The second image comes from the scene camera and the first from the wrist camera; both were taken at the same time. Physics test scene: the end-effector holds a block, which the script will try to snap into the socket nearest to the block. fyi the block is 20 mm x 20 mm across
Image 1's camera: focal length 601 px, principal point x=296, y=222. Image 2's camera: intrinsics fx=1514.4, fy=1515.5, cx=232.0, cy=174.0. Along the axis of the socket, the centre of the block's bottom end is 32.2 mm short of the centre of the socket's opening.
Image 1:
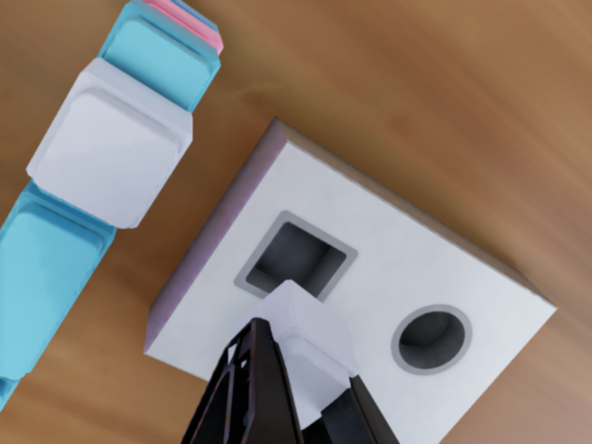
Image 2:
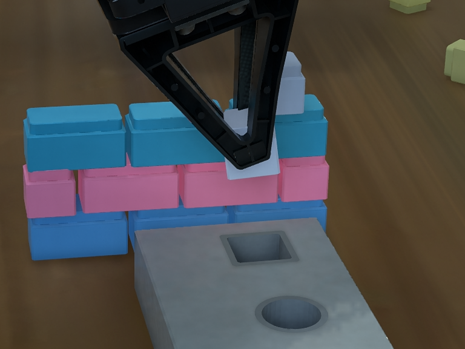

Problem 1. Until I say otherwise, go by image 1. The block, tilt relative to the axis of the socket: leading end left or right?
Right
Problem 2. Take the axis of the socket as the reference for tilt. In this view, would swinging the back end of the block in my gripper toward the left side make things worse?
Yes
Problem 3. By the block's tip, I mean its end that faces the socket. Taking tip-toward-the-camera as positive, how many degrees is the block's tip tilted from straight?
7 degrees
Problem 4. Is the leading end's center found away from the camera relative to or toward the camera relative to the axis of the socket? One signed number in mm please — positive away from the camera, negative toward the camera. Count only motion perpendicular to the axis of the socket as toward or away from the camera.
-4
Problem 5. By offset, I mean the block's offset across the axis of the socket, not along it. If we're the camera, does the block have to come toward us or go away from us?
away from us
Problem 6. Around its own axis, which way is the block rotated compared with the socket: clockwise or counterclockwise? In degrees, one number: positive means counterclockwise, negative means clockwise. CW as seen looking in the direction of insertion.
-10
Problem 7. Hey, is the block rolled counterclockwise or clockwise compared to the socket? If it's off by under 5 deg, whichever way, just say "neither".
Clockwise
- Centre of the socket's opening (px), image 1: x=296, y=267
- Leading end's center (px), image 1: x=288, y=326
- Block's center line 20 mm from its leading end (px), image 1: x=295, y=393
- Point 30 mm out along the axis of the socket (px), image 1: x=315, y=327
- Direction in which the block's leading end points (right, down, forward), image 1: [-0.08, -0.52, 0.85]
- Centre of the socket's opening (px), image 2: x=258, y=248
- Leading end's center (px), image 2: x=252, y=165
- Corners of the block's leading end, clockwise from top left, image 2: x=226, y=156, x=277, y=150, x=280, y=174, x=227, y=180
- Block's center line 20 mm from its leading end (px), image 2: x=246, y=118
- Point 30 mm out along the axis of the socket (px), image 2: x=261, y=177
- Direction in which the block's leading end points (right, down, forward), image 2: [0.12, 0.88, 0.46]
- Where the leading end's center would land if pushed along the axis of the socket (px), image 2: x=250, y=240
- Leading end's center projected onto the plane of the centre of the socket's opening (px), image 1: x=272, y=262
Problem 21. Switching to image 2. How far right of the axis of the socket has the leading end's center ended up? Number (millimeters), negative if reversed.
-3
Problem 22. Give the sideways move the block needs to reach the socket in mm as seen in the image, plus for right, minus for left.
+3 mm
